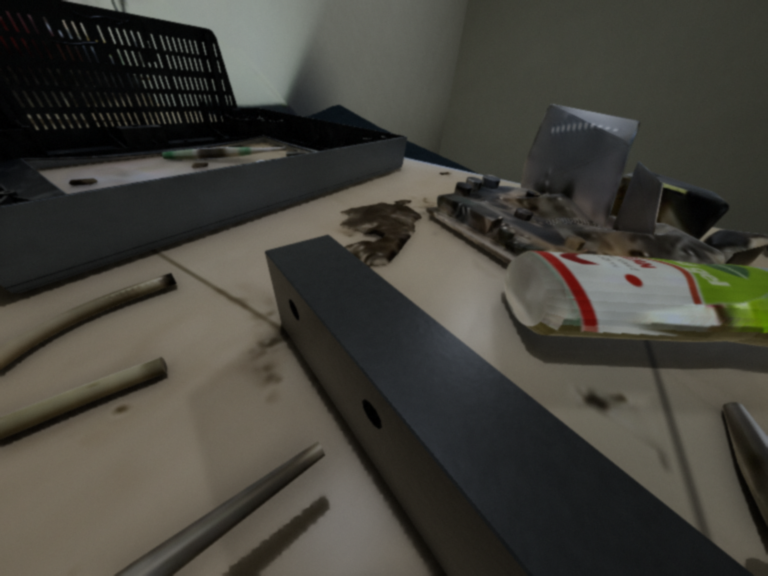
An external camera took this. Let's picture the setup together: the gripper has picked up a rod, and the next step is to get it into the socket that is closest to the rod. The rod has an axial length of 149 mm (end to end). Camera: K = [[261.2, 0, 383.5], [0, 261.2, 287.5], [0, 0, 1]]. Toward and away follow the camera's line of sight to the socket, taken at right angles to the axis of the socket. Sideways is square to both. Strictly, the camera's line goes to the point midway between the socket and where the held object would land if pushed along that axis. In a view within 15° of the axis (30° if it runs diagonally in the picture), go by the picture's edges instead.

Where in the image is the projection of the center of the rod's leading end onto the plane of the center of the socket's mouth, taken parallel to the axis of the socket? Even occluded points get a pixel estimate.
(368, 413)

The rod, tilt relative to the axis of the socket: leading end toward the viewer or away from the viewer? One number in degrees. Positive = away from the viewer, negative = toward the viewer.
0.5

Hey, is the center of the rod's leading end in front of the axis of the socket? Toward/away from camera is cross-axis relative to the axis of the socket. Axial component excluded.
No

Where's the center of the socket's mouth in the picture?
(371, 414)

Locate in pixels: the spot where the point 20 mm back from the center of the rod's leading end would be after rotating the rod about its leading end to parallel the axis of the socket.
(237, 509)

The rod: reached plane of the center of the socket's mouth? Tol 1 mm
No

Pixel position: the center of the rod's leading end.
(321, 448)

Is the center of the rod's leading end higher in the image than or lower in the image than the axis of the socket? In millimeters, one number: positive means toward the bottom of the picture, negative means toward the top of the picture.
-1

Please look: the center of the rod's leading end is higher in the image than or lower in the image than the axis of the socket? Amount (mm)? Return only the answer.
Higher, 1 mm

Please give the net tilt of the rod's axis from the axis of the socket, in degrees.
0.8°
